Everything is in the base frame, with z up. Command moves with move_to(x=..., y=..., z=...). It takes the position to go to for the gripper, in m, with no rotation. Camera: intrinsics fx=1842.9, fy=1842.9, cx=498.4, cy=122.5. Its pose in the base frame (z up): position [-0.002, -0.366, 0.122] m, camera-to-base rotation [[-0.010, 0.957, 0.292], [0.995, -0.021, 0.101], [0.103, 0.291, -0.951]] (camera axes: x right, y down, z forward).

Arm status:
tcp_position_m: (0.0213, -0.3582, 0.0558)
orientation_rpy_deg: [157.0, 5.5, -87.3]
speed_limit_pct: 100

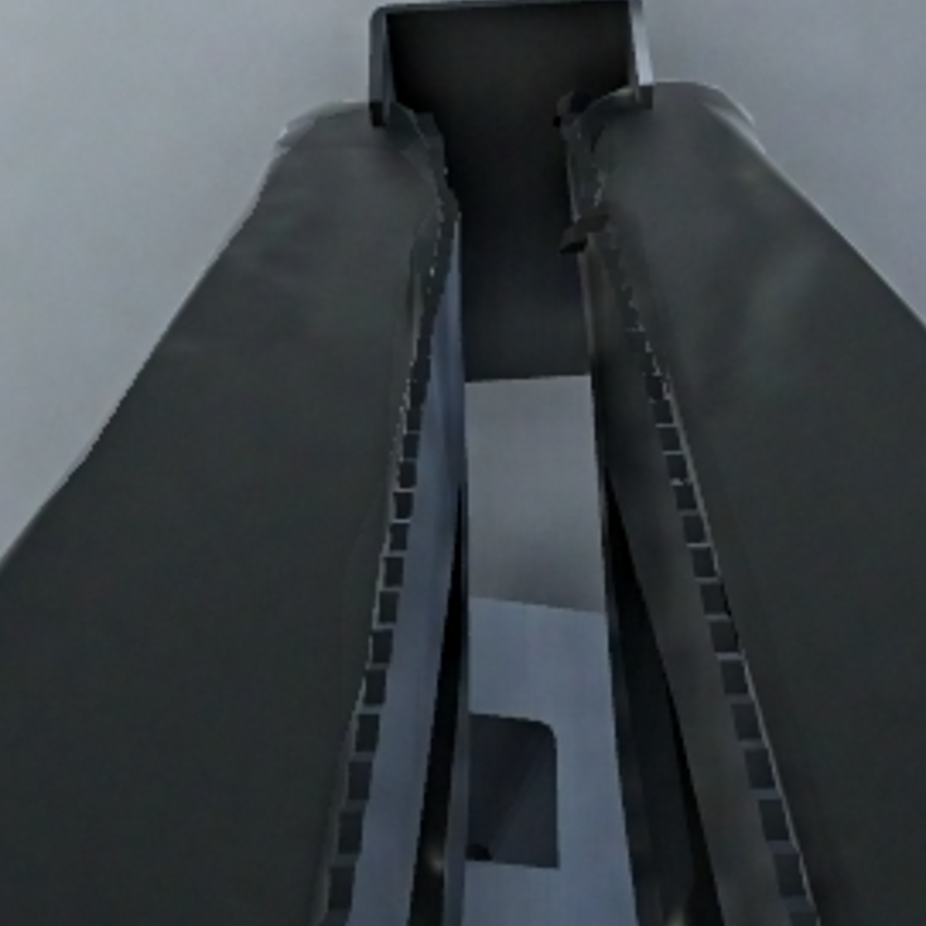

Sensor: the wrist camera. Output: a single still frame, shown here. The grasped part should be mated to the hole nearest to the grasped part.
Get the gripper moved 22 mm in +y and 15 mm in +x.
move_to(x=0.0363, y=-0.3362, z=0.0558)

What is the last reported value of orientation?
[157.0, 5.5, -87.3]

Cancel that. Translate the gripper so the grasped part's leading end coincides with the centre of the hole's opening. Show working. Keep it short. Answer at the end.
Now at (0.0213, -0.3582, 0.0558)
Move by (0.0163, -0.0044, 0.0017)
x: 0.0213 + 0.0163 = 0.0376
y: -0.3582 - 0.0044 = -0.3626
z: 0.0558 + 0.0017 = 0.0575
Final answer: move_to(x=0.0376, y=-0.3626, z=0.0575)
